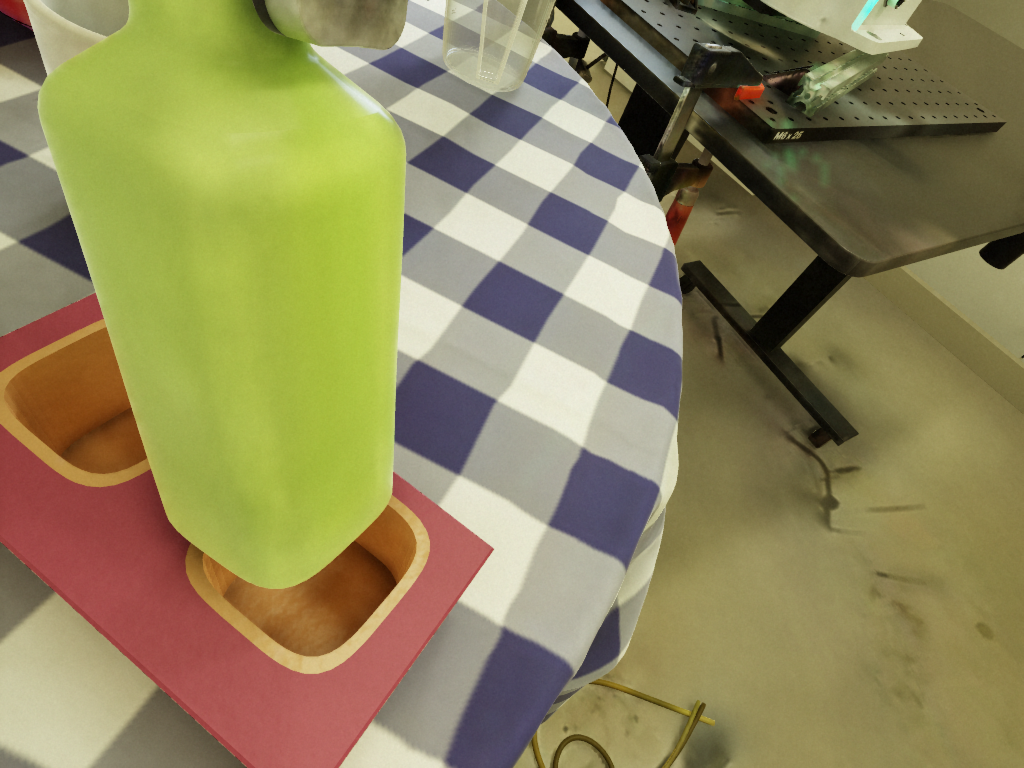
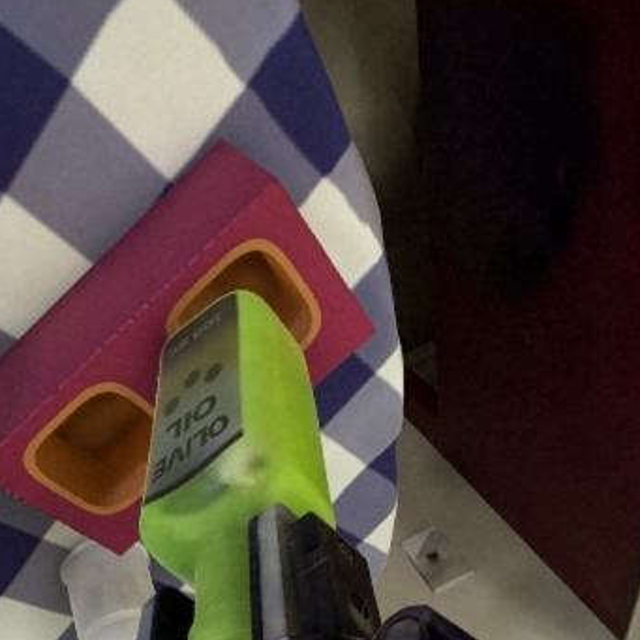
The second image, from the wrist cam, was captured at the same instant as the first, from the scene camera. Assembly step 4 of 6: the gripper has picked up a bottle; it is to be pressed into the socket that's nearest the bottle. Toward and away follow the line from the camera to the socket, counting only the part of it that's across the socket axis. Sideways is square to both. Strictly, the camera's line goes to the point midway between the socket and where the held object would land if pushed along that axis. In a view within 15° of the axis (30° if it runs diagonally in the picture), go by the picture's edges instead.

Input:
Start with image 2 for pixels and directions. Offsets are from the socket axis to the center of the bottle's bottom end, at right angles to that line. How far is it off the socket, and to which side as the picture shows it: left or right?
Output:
10.0 mm to the left
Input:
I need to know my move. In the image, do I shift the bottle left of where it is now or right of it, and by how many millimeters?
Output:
Right of it, 10.0 mm
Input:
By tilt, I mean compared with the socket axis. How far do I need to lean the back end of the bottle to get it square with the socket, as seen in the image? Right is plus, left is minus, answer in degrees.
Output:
13.5°
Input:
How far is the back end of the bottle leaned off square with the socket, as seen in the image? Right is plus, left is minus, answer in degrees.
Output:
-13.5°
